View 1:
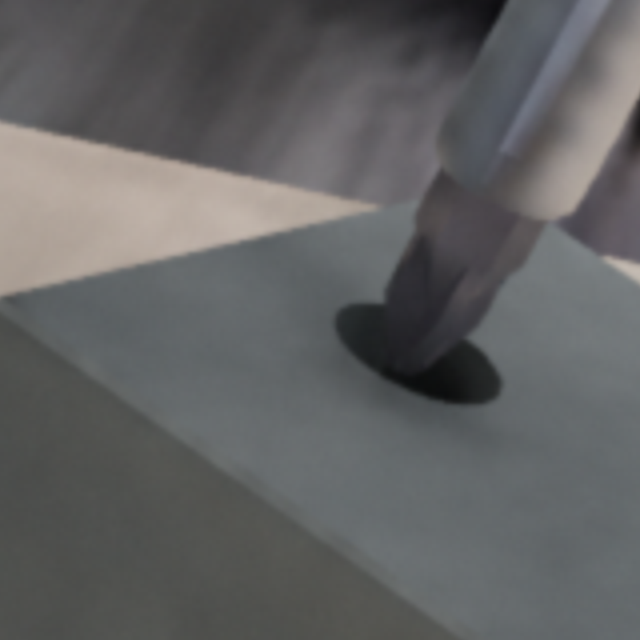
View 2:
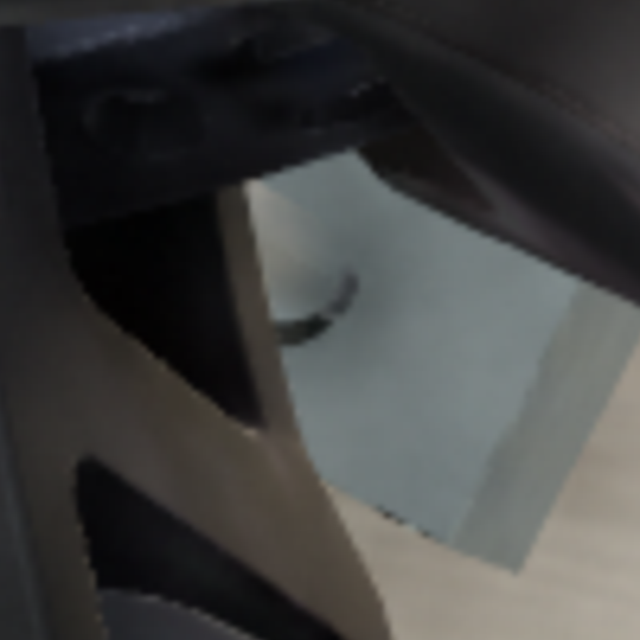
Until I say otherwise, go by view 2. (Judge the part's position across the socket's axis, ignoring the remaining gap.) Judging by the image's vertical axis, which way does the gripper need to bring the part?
Up
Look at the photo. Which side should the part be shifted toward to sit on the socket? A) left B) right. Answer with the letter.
A
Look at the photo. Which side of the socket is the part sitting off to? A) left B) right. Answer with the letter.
B
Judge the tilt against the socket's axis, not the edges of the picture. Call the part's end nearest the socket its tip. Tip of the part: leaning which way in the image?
Right
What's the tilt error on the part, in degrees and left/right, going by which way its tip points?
5° right
